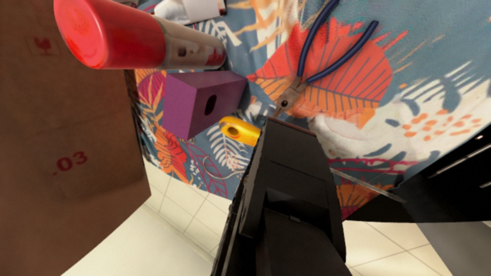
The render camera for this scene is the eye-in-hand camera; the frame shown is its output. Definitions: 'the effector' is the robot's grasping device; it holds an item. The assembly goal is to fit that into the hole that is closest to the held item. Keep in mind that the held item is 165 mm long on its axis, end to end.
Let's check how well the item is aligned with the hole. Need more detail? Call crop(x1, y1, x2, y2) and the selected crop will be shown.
crop(160, 60, 260, 160)
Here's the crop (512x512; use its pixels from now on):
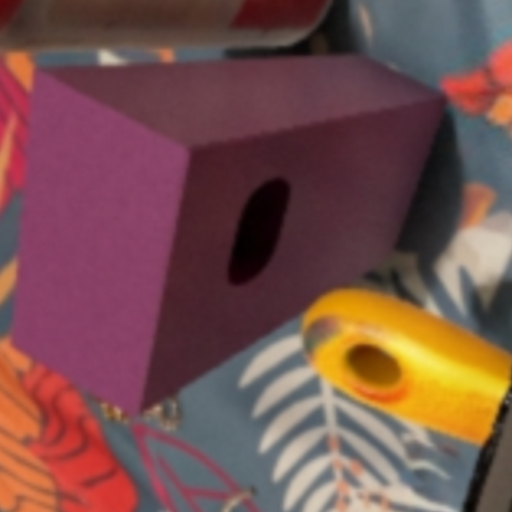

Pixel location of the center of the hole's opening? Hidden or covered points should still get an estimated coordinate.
x=259, y=232

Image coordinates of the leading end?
x=304, y=317

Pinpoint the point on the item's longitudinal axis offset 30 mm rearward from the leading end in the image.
x=456, y=383

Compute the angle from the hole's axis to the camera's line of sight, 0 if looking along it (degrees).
66 degrees

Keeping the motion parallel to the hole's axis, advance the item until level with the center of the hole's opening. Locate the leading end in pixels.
x=242, y=283

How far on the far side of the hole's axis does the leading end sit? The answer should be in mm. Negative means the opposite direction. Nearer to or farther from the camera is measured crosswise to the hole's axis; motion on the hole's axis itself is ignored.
3.5

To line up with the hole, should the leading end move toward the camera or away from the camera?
Toward

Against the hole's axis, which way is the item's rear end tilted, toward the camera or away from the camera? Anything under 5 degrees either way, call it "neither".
neither

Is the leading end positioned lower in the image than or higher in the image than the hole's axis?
Lower

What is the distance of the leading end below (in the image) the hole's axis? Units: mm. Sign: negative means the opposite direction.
9.3

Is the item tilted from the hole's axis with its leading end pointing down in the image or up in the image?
Down
